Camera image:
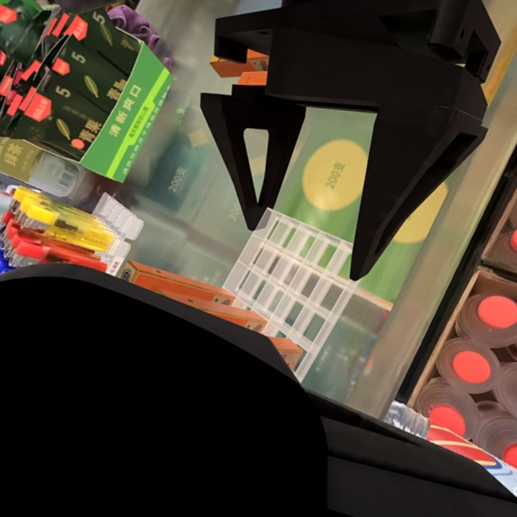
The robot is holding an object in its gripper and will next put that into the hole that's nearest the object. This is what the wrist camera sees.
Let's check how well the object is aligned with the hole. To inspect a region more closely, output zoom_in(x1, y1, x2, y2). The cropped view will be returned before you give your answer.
zoom_in(230, 310, 330, 410)
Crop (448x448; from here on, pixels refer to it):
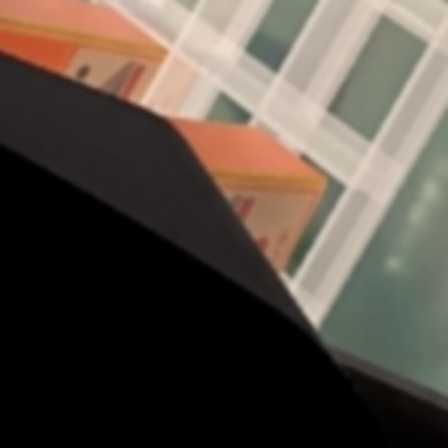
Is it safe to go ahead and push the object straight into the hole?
No. Tilt the object's tail end 6 deg toward the camera, pivoting on its leading end. Then push it straight in.
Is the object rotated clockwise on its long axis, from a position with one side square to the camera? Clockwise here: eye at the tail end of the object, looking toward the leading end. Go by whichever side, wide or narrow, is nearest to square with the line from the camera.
Yes
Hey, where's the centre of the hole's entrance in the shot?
[261, 221]
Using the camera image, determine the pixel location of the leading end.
[259, 219]
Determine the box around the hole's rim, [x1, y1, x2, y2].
[180, 119, 346, 329]
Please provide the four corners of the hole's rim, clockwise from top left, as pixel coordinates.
[258, 119], [346, 186], [263, 329], [180, 254]
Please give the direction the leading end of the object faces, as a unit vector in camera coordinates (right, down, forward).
[0.61, 0.27, 0.74]
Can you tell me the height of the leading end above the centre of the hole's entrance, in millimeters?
1 mm
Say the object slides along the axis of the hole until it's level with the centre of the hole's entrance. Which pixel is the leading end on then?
[263, 218]
